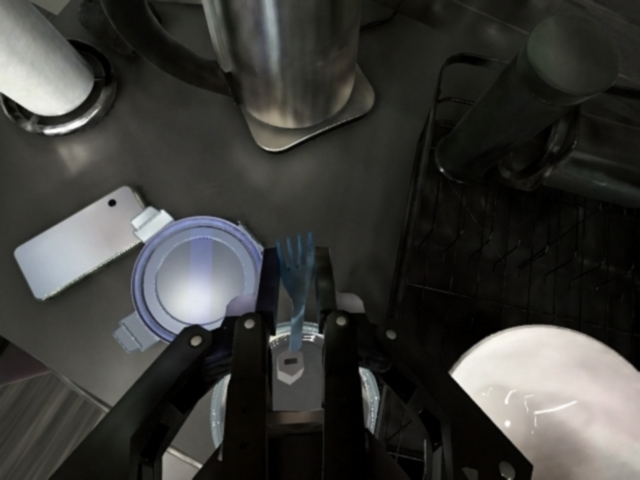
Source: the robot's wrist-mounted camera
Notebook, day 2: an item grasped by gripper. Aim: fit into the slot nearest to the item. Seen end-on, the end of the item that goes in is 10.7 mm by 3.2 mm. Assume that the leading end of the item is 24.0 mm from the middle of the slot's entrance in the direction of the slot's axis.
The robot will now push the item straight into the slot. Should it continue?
No. Tilt the item's tail end 4° to the right, pivoting on its leading end. Roll it 15° clockwise, as seen from its tail end. Shift the item 0.002 m to the left and 0.004 m nearer to the camera. Then slide it straight in.
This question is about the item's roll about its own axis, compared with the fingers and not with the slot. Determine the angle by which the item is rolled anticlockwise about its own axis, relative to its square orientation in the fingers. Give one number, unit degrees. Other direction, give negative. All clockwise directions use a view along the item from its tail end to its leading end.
21
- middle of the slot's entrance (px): (290, 361)
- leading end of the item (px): (295, 350)
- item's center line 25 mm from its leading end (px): (295, 340)
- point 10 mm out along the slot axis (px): (291, 358)
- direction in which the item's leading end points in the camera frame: [-0.07, 0.60, 0.79]
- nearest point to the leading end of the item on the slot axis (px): (292, 353)
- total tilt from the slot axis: 4°
